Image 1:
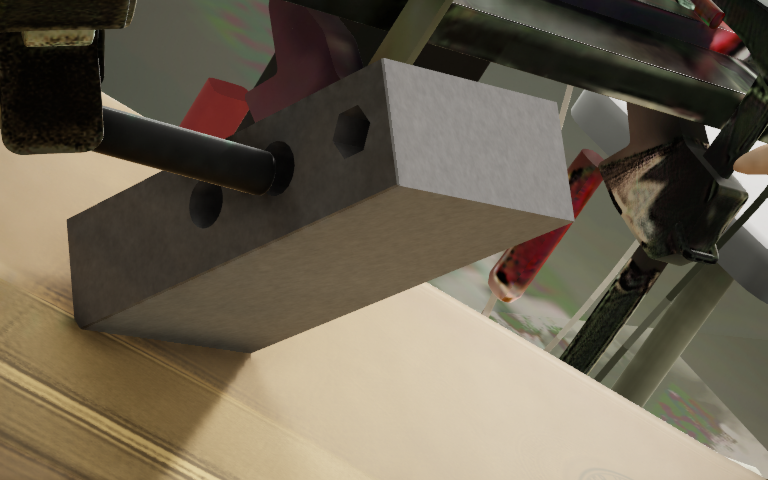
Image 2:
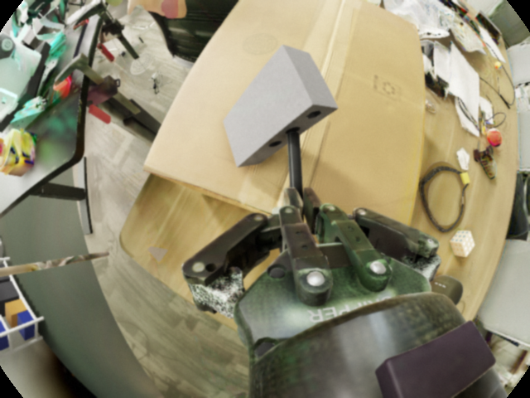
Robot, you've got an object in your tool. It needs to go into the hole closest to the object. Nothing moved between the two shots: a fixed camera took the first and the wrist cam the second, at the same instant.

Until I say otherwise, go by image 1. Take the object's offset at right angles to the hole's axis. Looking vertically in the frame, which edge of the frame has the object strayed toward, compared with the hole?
The bottom edge
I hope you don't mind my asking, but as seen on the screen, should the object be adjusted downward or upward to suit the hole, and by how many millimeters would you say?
Upward, 2.0 mm
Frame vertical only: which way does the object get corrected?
Toward the top
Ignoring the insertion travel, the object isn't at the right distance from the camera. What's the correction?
Bring it closer to the camera.
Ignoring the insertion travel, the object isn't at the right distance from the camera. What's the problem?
It's too far from the camera.
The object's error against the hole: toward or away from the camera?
Away
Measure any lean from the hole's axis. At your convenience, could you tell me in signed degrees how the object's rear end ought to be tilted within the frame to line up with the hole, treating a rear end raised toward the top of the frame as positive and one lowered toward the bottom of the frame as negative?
-3.7°
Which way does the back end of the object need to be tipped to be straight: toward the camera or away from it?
The back end needs to be tipped toward the camera.
